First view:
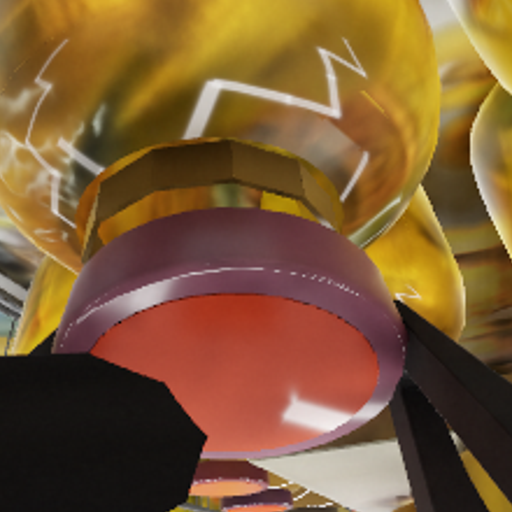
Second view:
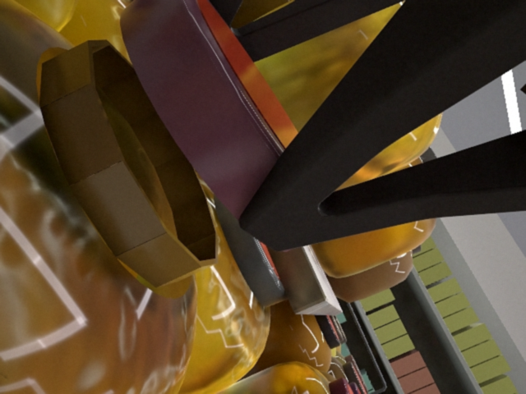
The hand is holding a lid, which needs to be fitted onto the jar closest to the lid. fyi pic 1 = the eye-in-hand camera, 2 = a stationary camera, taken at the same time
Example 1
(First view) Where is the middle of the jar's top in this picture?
(212, 267)

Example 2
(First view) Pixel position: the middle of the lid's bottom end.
(228, 329)

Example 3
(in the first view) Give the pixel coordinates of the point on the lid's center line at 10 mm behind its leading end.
(229, 367)

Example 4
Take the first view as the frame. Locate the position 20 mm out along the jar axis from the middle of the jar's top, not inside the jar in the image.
(215, 343)

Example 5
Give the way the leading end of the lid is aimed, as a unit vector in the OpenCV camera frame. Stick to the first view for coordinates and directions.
[0.00, -0.66, 0.75]

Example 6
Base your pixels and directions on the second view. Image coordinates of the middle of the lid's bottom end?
(220, 131)

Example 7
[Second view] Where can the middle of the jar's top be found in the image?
(164, 154)

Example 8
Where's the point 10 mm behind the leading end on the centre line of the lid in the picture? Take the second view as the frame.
(251, 110)

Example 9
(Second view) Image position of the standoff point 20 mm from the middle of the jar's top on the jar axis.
(234, 120)

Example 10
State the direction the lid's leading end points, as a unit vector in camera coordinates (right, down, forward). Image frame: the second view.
[-0.83, 0.51, 0.22]

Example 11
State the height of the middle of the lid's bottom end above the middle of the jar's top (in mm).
15.2

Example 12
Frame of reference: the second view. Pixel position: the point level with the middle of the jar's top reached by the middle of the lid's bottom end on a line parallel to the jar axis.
(169, 156)

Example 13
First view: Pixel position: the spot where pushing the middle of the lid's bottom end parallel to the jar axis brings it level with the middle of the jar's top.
(225, 273)

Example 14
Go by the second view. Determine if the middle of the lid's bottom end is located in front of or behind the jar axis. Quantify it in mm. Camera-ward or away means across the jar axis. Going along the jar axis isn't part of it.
4.4 mm behind

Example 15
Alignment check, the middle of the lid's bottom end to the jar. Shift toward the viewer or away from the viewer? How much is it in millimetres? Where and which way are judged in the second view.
4.4 mm toward

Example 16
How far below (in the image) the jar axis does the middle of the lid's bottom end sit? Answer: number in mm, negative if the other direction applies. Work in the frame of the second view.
+0.9

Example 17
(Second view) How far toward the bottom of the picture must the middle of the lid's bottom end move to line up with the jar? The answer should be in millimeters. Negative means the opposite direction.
-0.9

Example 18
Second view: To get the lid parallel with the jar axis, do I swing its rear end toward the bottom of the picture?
Yes

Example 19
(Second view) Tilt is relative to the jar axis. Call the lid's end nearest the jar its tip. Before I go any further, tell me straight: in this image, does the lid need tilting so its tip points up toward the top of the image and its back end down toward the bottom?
Yes

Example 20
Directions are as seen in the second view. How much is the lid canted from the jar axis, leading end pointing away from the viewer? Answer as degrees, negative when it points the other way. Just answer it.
+8

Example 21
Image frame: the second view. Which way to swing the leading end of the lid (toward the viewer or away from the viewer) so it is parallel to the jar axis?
Toward

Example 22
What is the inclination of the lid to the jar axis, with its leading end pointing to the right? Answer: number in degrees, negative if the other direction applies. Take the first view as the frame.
+1

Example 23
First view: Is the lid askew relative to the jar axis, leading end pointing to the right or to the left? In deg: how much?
1° right
